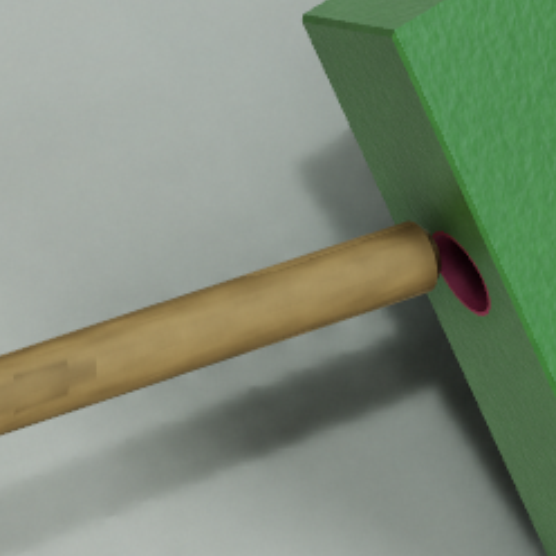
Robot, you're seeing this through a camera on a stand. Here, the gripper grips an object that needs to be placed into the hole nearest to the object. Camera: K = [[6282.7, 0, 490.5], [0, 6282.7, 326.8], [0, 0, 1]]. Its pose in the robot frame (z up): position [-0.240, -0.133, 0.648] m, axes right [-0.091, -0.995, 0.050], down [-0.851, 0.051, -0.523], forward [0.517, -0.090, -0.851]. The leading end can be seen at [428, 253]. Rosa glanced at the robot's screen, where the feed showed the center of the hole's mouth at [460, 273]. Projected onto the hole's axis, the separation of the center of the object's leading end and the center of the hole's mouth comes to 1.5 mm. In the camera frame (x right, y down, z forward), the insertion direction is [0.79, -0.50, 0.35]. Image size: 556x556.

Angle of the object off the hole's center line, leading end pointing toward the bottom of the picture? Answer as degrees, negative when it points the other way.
+12

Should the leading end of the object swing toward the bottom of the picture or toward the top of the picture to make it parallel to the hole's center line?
Up

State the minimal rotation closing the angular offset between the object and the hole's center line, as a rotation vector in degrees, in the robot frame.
[-8, -5, 9]

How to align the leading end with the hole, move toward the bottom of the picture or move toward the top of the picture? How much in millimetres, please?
4 mm down

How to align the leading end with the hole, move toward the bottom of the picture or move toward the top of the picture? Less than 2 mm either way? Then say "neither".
Down

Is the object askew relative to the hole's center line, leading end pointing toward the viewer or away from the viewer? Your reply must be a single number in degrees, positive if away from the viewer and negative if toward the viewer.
+5

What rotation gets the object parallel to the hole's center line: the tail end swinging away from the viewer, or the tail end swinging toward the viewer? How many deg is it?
5° away

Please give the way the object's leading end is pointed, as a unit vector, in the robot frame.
[0.39, -0.91, -0.17]
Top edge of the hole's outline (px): [437, 235]
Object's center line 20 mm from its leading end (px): [265, 307]
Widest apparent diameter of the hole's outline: 89 px
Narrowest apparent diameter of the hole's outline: 31 px
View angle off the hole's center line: 69°
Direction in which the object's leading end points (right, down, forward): [0.86, -0.29, 0.43]
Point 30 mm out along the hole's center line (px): [235, 413]
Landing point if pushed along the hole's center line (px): [439, 246]
